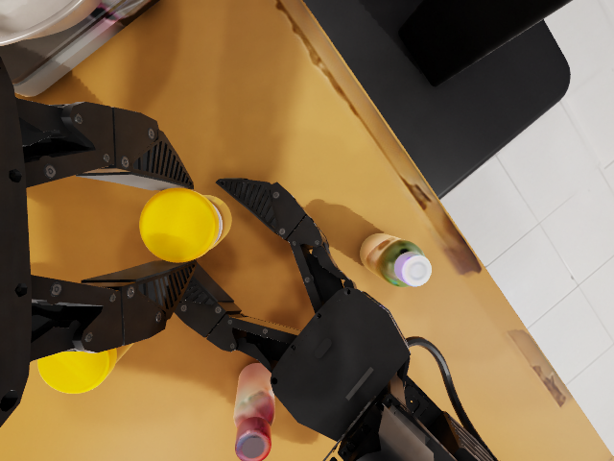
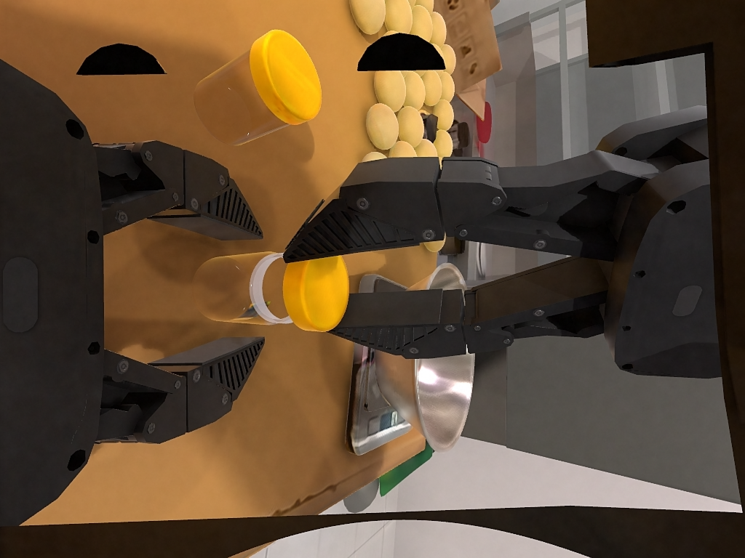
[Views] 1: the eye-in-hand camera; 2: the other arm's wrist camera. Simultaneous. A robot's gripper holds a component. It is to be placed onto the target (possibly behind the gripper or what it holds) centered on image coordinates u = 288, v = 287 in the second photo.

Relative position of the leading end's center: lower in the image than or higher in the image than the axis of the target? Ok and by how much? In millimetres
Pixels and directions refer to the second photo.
Lower, 0.1 mm
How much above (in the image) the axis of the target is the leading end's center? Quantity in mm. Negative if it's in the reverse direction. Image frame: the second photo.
-0.1
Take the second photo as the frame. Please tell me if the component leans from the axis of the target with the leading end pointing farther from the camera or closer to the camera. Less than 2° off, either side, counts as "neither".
Closer
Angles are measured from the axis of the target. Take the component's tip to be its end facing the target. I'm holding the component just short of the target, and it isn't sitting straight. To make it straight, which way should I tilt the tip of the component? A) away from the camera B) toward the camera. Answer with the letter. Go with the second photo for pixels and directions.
A
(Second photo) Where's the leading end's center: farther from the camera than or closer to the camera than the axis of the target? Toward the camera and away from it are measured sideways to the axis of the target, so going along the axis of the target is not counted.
Farther
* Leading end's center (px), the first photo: (183, 225)
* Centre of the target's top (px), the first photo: (191, 225)
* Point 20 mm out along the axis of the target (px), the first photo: (184, 228)
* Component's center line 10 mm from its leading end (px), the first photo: (178, 225)
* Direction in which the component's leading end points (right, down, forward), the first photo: [-0.06, -0.02, 1.00]
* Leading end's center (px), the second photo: (310, 287)
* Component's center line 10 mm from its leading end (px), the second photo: (326, 287)
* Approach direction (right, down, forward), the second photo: [-0.85, 0.03, 0.53]
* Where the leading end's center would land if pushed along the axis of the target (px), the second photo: (291, 288)
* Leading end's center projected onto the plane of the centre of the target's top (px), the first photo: (188, 223)
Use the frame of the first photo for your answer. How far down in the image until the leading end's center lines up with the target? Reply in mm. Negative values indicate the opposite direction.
+1.6
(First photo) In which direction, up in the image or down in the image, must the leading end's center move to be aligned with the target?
Down
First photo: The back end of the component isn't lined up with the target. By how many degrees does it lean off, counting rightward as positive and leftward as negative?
-4°
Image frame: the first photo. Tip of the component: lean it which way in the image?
Left
